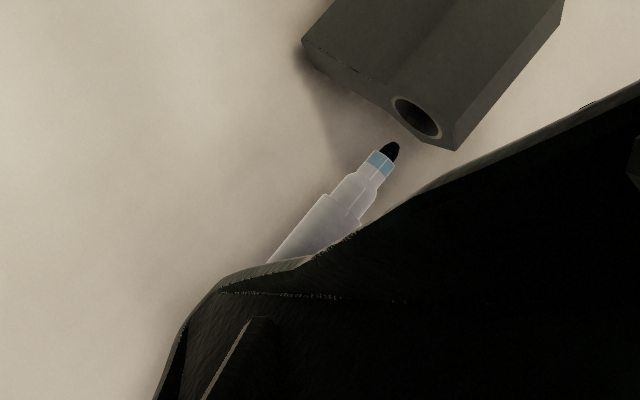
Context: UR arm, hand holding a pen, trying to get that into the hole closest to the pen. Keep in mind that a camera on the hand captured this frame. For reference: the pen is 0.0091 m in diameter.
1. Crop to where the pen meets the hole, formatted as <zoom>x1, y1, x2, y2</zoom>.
<zoom>270, 60, 540, 330</zoom>
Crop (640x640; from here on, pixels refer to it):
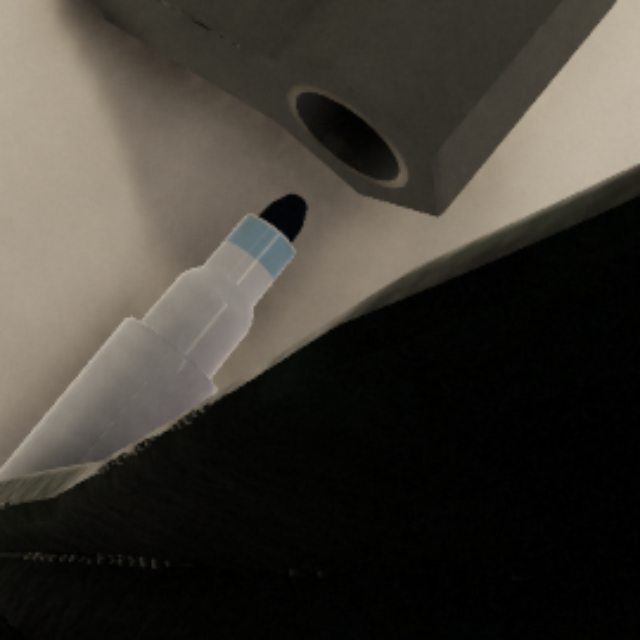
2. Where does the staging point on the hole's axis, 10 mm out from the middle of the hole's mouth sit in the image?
(270, 228)
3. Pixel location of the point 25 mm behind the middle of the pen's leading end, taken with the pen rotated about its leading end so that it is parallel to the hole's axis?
(98, 439)
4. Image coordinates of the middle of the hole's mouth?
(346, 137)
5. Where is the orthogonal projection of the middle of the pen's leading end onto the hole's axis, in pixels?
(291, 202)
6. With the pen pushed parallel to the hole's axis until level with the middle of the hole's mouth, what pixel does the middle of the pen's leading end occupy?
(356, 131)
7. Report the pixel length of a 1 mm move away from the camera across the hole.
4.3
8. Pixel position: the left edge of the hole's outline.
(296, 96)
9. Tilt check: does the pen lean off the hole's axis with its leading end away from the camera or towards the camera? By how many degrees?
0°
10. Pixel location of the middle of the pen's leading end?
(300, 198)
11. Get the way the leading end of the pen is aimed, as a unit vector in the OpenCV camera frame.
[0.64, -0.76, 0.10]
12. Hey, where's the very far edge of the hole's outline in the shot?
(332, 154)
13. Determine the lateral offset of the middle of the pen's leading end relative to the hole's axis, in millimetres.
2.5 mm
